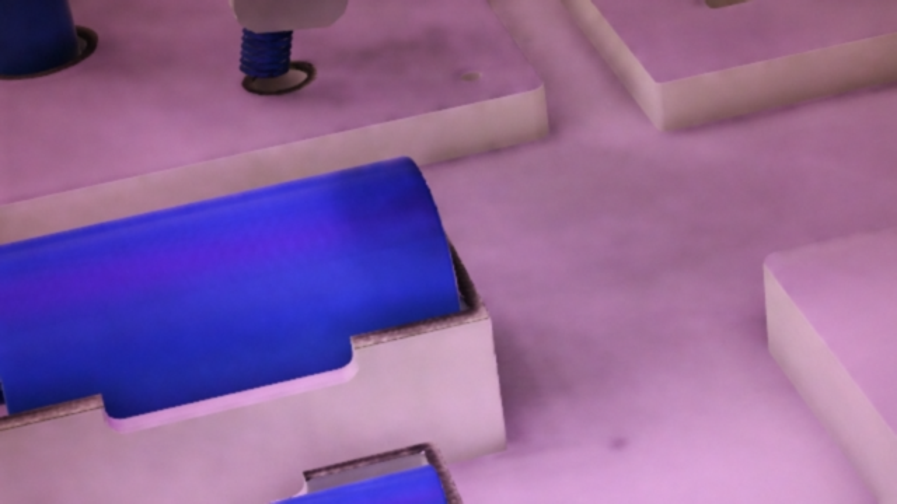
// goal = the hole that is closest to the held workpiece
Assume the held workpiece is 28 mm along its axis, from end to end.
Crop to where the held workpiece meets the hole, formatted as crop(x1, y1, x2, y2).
crop(190, 0, 340, 150)
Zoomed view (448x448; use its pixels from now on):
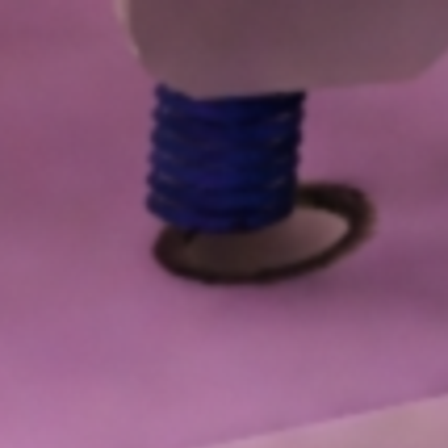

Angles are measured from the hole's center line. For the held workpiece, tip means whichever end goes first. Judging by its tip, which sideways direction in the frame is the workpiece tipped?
Left

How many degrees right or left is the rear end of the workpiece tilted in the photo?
13.6° right.

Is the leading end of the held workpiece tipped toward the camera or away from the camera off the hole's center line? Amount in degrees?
Toward, 0.7°

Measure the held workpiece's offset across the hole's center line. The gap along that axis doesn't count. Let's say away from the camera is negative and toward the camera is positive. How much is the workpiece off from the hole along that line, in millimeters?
+3.6 mm

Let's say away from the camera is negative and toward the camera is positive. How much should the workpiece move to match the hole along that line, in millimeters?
-3.6 mm

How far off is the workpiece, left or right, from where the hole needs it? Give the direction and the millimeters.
2.2 mm left
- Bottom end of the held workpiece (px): (220, 207)
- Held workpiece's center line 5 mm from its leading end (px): (227, 122)
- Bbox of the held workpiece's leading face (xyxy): [144, 176, 295, 237]
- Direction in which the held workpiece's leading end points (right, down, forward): [-0.11, 0.89, 0.45]
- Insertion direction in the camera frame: [0.12, 0.86, 0.49]
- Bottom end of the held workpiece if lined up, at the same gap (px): (255, 173)
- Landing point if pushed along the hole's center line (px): (230, 266)
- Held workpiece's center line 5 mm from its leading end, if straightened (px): (205, 123)
